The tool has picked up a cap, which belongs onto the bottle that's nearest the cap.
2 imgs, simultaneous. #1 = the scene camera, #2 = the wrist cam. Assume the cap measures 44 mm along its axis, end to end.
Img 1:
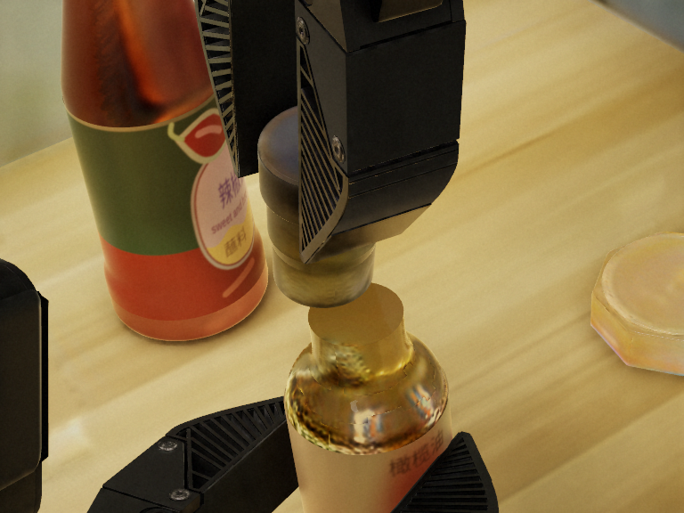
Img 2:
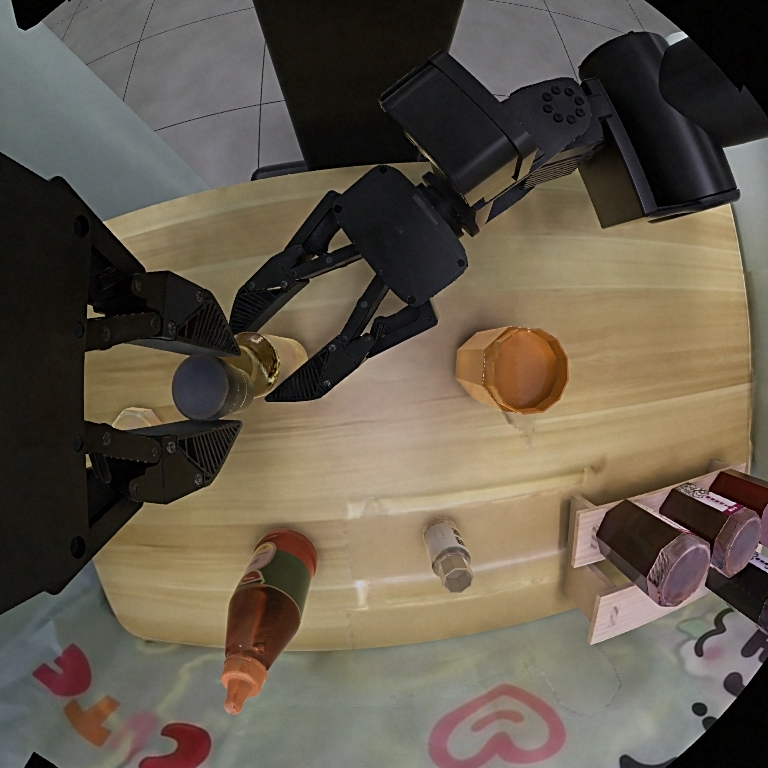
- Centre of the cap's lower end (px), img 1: [323, 272]
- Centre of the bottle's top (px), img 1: [355, 313]
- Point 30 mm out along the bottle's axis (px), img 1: [343, 221]
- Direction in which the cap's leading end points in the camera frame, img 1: [-0.01, 0.72, 0.70]
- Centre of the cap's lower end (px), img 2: [234, 390]
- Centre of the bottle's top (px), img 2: [233, 367]
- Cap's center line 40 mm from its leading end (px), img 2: [202, 388]
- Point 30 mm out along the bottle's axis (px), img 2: [214, 369]
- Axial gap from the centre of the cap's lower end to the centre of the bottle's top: 0.0050 m
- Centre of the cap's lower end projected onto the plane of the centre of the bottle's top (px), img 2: [237, 390]
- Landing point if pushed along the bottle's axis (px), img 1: [325, 286]

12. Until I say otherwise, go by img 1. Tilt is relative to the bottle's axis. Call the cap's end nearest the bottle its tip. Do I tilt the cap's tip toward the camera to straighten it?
Yes.

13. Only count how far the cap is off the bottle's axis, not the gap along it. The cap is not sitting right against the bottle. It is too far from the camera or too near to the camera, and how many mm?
Too far from the camera, by 12.2 mm.

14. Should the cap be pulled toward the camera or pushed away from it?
pulled

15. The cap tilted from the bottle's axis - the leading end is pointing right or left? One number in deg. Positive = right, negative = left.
-6

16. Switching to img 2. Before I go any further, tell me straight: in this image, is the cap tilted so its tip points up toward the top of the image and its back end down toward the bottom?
No

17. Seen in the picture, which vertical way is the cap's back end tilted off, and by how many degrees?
Up, 8°
